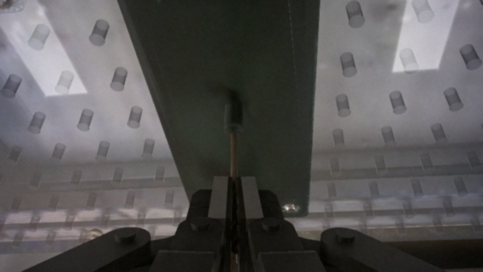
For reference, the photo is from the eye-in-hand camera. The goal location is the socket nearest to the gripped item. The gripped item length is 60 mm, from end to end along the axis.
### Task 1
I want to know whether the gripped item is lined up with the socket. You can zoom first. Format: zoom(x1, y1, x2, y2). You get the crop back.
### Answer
zoom(170, 110, 270, 210)
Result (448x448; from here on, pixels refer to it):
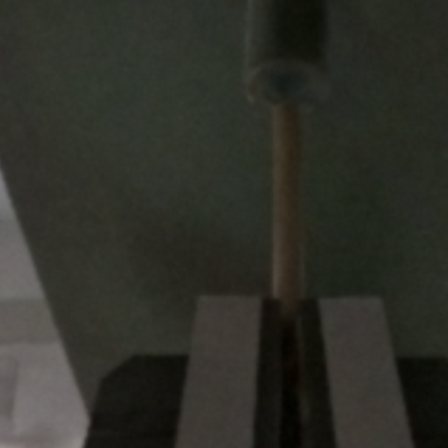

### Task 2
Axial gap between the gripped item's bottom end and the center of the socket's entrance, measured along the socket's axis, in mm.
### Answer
2.6 mm

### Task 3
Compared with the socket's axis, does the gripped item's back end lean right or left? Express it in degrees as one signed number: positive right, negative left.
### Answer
1

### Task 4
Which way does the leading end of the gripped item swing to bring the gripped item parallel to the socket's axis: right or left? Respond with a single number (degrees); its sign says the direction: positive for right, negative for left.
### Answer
1

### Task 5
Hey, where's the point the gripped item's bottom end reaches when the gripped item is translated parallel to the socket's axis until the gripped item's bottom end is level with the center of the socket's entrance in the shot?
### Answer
[287, 89]

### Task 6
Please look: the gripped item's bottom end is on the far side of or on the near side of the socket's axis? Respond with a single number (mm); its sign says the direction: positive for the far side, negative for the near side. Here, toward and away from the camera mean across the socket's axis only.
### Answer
-0.2

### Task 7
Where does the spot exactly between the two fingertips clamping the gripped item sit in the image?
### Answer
[290, 444]

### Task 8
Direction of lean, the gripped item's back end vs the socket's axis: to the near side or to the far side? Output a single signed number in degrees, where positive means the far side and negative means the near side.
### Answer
-13

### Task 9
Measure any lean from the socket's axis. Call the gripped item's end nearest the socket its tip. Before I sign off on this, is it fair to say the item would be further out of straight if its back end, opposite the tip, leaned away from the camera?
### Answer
No

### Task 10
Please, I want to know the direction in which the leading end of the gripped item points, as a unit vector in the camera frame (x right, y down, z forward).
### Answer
[-0.02, -0.60, 0.80]

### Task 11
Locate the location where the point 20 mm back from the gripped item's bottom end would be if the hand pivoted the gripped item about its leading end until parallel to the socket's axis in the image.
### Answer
[282, 287]

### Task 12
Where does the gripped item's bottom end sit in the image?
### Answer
[287, 110]
